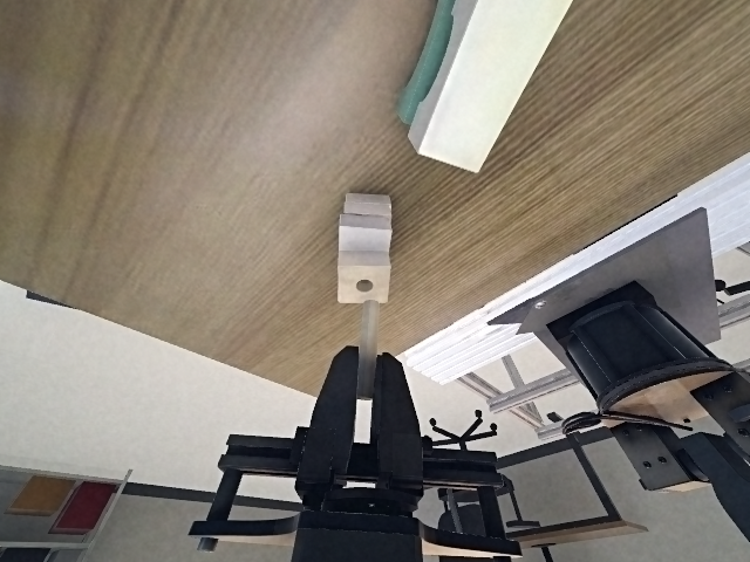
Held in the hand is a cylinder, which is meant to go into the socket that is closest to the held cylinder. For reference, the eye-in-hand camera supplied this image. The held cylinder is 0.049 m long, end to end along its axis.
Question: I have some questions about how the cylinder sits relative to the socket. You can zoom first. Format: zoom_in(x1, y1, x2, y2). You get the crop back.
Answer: zoom_in(310, 260, 430, 380)
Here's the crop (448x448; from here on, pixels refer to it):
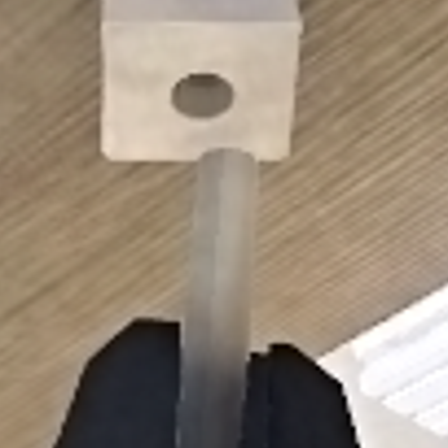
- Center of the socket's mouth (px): x=202, y=97
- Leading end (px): x=228, y=161
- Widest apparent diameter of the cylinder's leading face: 59 px
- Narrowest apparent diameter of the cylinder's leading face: 27 px
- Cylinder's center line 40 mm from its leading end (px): x=208, y=440
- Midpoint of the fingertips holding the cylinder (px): x=213, y=378
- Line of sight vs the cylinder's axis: 63°
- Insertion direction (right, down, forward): [-0.06, -0.66, 0.75]
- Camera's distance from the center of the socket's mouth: 16.0 cm
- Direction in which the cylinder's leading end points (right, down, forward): [0.06, -0.84, 0.53]
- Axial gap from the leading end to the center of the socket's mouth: 13.3 mm
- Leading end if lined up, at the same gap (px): x=205, y=158
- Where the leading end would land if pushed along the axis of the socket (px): x=224, y=101
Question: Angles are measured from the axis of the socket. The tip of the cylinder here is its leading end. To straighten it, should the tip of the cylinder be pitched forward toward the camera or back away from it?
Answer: The tip should be pitched back away from the camera.
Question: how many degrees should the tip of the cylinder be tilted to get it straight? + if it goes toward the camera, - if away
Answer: -16°
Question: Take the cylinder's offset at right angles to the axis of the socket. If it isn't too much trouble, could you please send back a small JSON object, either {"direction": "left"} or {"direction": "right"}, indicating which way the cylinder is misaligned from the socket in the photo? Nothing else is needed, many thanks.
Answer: {"direction": "right"}
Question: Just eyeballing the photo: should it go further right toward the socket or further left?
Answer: It should go further left.
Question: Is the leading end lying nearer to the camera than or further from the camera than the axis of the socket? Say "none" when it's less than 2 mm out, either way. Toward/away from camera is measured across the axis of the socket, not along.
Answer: none
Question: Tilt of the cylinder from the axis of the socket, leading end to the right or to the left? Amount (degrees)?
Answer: Right, 7°
